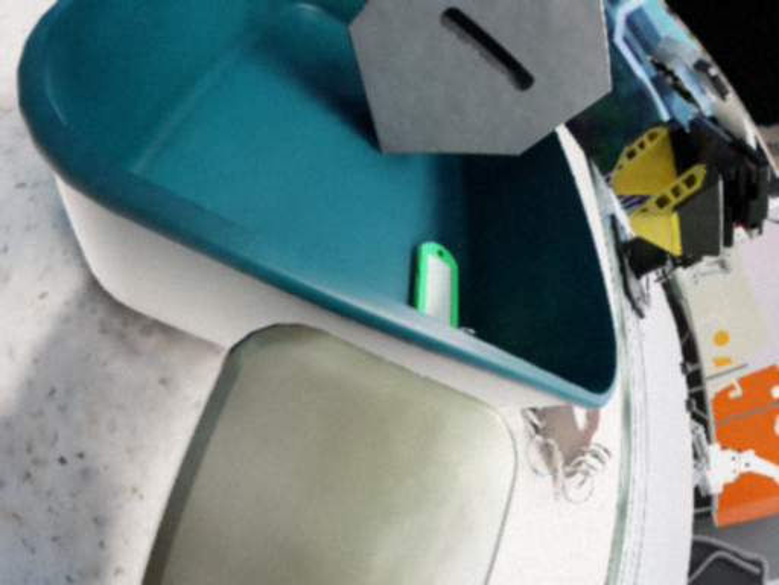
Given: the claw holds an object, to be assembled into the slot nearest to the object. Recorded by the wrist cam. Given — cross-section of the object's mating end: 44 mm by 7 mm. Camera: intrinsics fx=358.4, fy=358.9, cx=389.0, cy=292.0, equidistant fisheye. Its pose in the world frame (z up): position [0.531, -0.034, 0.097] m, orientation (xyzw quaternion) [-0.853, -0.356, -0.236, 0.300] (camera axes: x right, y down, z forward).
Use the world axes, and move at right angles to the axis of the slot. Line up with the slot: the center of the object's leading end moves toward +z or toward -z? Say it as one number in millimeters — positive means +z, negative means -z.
13
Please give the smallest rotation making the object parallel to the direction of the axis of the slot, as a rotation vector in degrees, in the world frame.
[-5, -3, 9]
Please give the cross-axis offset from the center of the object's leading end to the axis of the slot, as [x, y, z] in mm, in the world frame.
[17.4, 9.6, 13.0]
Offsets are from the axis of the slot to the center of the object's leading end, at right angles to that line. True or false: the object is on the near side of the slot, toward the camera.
True
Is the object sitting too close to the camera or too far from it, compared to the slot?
Too close
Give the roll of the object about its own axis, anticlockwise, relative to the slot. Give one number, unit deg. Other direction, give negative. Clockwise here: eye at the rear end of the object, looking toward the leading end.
11.7
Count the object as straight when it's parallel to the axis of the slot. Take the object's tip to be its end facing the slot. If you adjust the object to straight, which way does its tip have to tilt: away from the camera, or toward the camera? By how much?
Toward the camera, 3.4 degrees
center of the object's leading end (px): (403, 369)
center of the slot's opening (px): (489, 50)
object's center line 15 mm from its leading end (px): (369, 475)
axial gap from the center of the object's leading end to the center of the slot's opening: 121 mm
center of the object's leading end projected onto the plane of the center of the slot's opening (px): (427, 38)
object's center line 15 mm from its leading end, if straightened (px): (392, 479)
